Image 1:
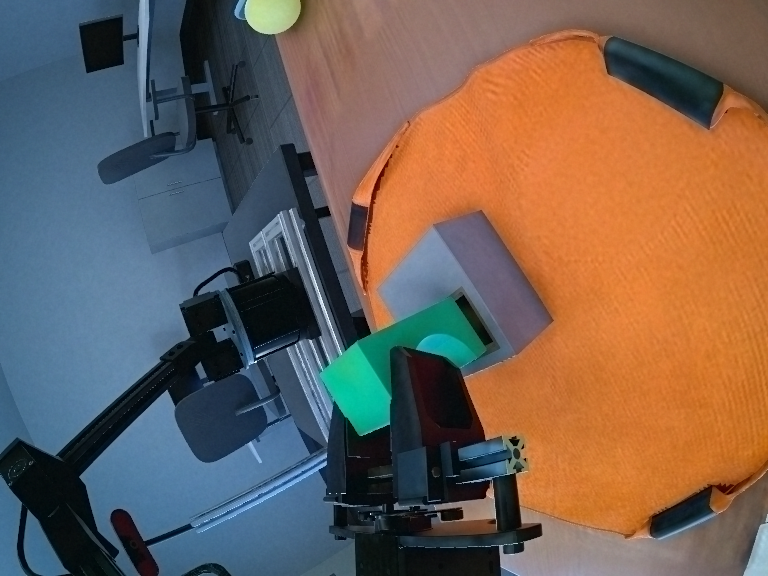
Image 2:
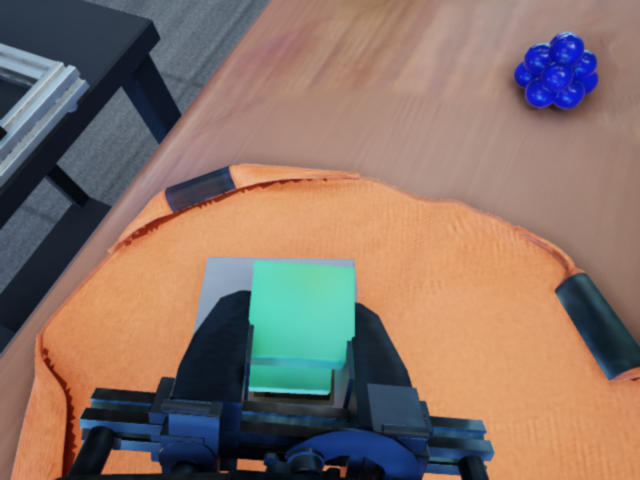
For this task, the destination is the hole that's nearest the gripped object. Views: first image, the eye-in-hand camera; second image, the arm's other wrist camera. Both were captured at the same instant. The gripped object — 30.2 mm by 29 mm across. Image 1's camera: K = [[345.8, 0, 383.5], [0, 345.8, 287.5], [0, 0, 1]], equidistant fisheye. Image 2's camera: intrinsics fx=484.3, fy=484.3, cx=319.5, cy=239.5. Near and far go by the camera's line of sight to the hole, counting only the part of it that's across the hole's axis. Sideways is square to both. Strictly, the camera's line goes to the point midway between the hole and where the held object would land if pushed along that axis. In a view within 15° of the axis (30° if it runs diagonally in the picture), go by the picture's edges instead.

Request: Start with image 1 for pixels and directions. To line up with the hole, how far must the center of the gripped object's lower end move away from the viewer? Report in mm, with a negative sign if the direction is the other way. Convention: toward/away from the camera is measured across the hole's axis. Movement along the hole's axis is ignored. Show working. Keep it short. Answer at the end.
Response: Image 1: leading end at (447, 337), hole at (459, 330)
Image 2: leading end at (290, 355), hole at (294, 361)
Let g be the gap along the axis, d the offset away from image 1's camera, and s the offset downward in image 1
s ≈ -0.2 mm
In image 1 it looks 6.7 mm out along the axis: 0.75 g + 0.66 d = 6.7
In image 2 it looks 0.1 mm across the axis (right is positive): -0.79 d - 0.62 s = 0.1
Solving: g = 8.9 mm, d = 0.0 mm
Answer: 0.0
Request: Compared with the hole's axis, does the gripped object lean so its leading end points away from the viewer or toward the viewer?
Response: Away
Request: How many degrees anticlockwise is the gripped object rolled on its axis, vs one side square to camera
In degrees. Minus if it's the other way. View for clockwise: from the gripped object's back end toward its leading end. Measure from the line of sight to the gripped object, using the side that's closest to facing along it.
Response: 1
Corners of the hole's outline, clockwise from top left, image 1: (428, 316), (461, 291), (496, 346), (457, 364)
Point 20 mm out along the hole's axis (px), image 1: (431, 348)
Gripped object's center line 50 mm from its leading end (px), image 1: (375, 382)
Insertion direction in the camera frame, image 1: [0.76, -0.33, 0.56]
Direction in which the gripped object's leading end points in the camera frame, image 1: [0.65, -0.23, 0.72]
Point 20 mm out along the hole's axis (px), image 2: (286, 349)
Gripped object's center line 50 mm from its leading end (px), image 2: (300, 319)
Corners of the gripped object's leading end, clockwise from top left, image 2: (255, 317), (329, 322), (327, 395), (249, 391)
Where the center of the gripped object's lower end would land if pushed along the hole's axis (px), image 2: (294, 360)
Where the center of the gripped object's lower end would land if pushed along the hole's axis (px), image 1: (459, 330)
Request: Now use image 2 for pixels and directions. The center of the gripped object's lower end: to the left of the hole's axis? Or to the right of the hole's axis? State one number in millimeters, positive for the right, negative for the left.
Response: -0.1
